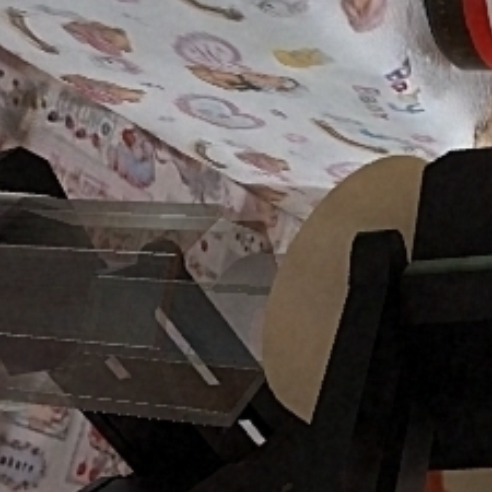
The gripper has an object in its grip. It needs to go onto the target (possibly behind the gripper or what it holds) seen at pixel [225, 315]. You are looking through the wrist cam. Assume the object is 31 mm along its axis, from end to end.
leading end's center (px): (365, 285)
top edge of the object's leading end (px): (414, 155)
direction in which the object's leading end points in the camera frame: [-0.77, -0.27, 0.58]
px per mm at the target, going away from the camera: 5.2
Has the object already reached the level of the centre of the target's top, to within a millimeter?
no
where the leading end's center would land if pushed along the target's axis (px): (247, 278)
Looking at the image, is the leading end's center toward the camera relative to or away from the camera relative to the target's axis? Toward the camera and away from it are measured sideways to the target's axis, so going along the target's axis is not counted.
away
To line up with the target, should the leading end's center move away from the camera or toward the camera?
toward
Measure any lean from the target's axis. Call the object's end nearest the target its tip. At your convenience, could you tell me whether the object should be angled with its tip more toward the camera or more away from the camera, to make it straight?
Toward
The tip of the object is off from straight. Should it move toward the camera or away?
toward
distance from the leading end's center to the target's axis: 5.5 mm
